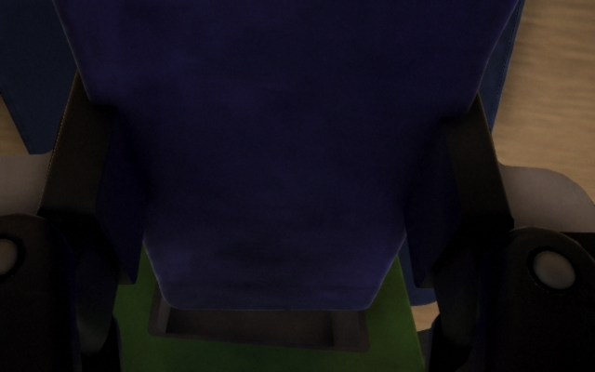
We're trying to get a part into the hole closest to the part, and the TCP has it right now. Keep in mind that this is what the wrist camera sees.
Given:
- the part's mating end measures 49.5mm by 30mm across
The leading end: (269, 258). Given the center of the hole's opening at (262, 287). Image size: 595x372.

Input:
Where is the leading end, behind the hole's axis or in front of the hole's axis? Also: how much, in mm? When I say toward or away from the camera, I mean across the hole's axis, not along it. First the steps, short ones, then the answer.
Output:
Leading end at (269, 258), hole at (262, 287)
Gap along the axis ≈ 14.5 mm
Pushed straight in, it lands at (262, 293)
Its miss has a component of 5.5 px toward the viewer
Scale that way ≈ 2.89 px/mm
Offset = 5.5 / 2.89 = 1.9 mm
Answer: 1.9 mm in front
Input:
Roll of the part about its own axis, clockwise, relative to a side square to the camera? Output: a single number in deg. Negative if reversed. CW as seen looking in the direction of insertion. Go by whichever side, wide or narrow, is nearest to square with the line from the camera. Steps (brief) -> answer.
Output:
Across its leading end, its midline runs from (180, 256) to (357, 259)
Square to the camera, that would run from (180, 254) to (357, 262)
So it's rolled about 2° anticlockwise
Answer: -2
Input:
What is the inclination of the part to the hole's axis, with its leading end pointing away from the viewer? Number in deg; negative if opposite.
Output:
+15
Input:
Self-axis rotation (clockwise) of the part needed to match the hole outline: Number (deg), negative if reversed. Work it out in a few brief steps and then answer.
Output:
Across its leading end, its midline runs from (180, 256) to (357, 259)
Matched to the hole, that would run from (180, 255) to (357, 261)
So it's rolled about 1° anticlockwise
Answer: +1
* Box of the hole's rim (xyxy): [153, 235, 362, 348]
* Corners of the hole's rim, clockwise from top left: (174, 235), (348, 252), (362, 348), (153, 332)
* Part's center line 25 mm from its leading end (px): (272, 204)
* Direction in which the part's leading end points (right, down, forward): [-0.07, 0.58, 0.81]
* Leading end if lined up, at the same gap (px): (269, 252)
